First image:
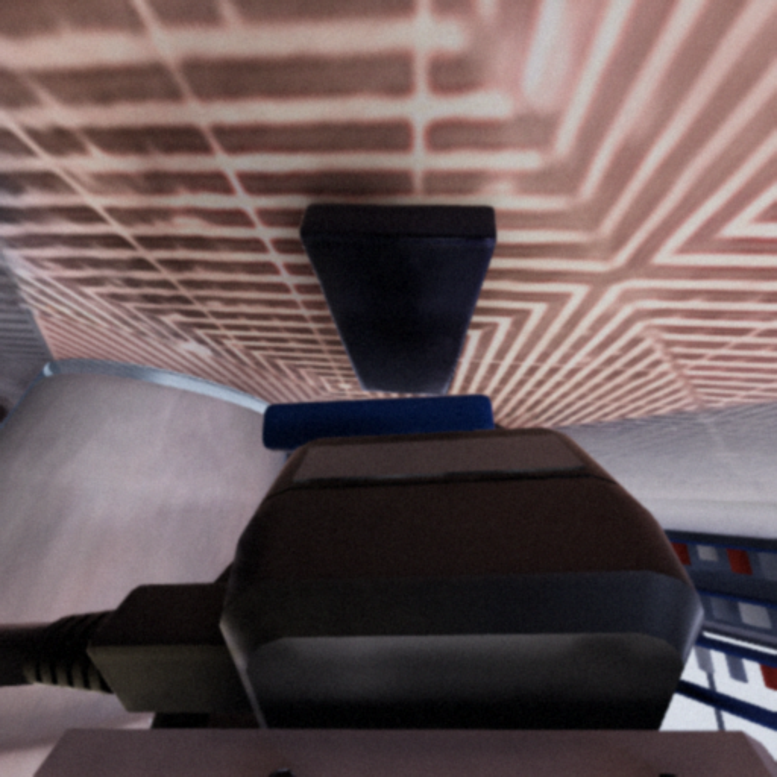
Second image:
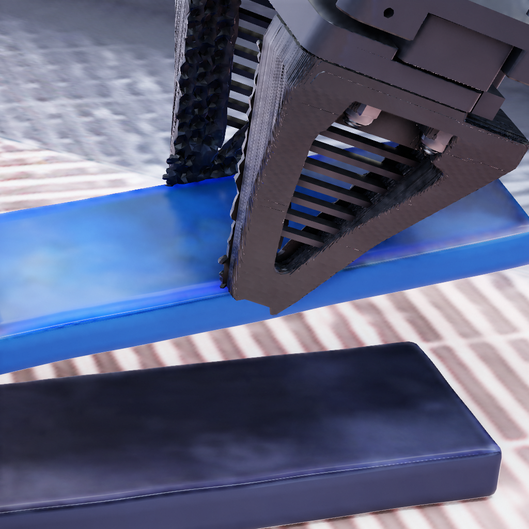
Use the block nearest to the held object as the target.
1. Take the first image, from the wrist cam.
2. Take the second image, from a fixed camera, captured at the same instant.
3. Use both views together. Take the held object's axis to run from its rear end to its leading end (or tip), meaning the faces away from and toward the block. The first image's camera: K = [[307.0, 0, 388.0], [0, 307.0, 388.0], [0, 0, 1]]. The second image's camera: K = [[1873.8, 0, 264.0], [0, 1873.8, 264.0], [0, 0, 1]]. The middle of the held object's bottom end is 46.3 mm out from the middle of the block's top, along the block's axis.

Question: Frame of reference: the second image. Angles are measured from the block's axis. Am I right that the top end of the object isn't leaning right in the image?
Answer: Yes

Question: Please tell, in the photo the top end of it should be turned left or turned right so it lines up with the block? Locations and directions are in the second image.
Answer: right

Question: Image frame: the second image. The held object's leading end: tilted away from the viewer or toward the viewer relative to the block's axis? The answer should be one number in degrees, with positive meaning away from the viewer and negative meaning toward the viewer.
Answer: 9.1

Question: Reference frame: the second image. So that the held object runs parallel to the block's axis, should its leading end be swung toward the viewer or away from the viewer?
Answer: toward

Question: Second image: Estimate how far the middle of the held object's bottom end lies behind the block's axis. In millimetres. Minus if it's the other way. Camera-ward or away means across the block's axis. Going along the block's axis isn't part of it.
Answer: 1.9

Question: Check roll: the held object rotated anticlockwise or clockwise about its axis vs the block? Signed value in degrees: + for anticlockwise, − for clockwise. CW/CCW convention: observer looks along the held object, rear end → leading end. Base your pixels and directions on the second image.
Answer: -0.3
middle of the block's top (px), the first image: x=400, y=347
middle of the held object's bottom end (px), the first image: x=391, y=430
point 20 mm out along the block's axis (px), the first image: x=397, y=382
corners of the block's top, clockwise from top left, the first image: x=295, y=233, x=499, y=237, x=447, y=397, x=361, y=392
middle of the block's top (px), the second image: x=216, y=417
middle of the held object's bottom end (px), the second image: x=241, y=262
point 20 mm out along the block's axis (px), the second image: x=220, y=353
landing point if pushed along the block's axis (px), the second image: x=231, y=415
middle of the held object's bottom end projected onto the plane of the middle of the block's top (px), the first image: x=399, y=343

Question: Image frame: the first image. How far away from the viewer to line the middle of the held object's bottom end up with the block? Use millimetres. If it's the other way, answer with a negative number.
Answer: 4.4

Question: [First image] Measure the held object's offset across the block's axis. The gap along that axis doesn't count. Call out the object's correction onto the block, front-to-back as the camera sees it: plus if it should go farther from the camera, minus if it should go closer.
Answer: +4.4 mm

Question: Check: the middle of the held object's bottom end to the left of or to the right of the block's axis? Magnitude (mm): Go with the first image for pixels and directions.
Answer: 0.8 mm left

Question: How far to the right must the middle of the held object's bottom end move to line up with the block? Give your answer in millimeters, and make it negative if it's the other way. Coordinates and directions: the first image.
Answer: 0.8
